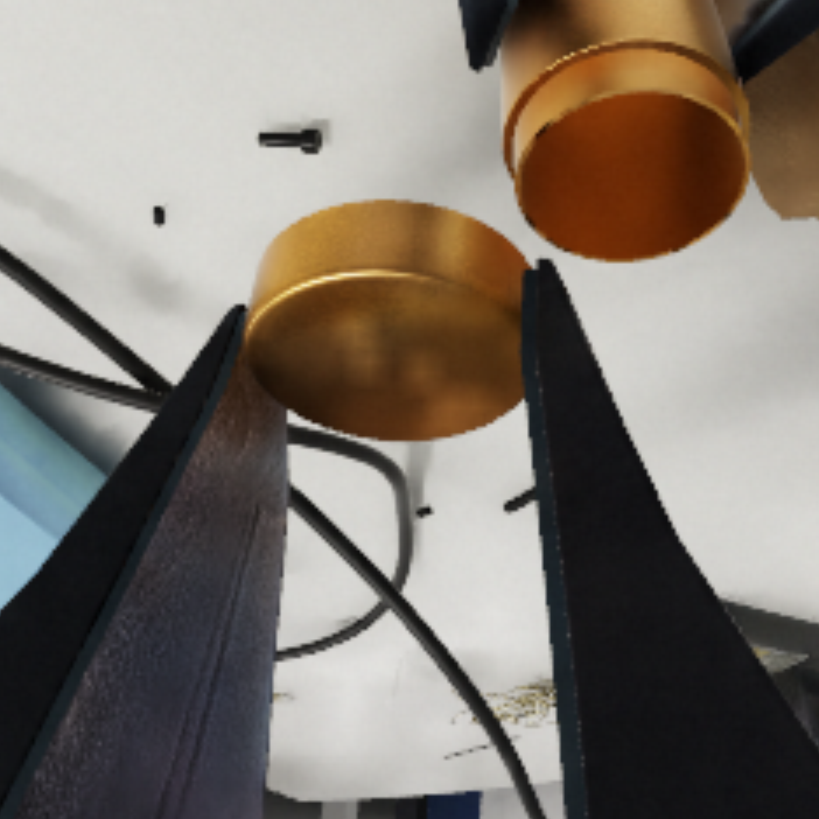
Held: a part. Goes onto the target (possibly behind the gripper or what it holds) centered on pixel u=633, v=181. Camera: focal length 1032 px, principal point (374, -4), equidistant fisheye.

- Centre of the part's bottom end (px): (396, 297)
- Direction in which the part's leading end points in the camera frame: [0.09, -0.55, 0.83]
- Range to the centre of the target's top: 13.2 cm
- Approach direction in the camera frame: [0.09, -0.54, 0.83]
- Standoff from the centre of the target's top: 16.4 mm
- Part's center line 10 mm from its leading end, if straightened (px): (390, 365)
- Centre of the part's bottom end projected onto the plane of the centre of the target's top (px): (405, 201)
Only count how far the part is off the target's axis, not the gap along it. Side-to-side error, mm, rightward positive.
-29.2 mm
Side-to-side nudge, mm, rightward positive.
29.2 mm
